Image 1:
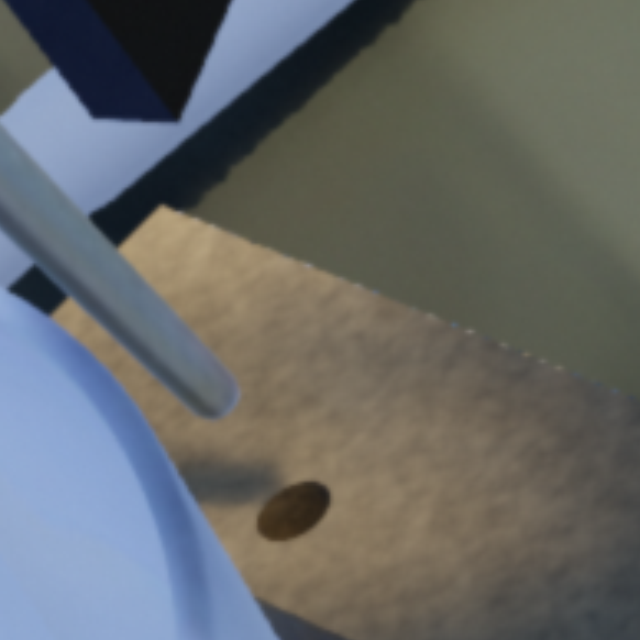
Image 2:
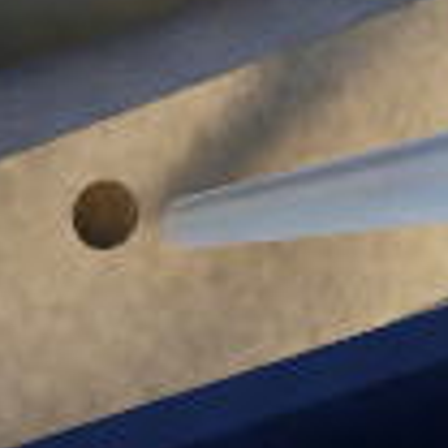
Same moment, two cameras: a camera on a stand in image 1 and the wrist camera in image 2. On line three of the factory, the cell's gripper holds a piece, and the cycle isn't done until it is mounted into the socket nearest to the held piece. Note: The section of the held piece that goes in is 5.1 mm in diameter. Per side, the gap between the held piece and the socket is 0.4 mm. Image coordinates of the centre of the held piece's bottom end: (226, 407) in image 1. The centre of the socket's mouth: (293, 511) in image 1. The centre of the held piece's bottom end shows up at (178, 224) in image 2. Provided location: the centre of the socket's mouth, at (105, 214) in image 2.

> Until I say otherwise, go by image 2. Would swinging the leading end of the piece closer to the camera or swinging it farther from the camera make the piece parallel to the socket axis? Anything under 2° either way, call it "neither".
Closer

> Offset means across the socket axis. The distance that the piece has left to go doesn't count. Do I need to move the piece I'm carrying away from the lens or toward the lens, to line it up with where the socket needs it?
I need to move it toward the lens.

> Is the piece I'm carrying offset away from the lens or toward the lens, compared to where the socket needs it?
It's offset away from the lens.

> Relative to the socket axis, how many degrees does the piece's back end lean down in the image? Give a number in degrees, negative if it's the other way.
-9.0
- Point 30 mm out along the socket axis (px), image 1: (104, 216)
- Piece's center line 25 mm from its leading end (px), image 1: (21, 200)
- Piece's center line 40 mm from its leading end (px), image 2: (422, 182)
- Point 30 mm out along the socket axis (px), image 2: (273, 253)
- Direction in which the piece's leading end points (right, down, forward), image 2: [-0.58, 0.13, 0.80]
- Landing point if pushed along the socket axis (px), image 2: (130, 213)
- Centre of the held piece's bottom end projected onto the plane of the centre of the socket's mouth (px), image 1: (283, 496)
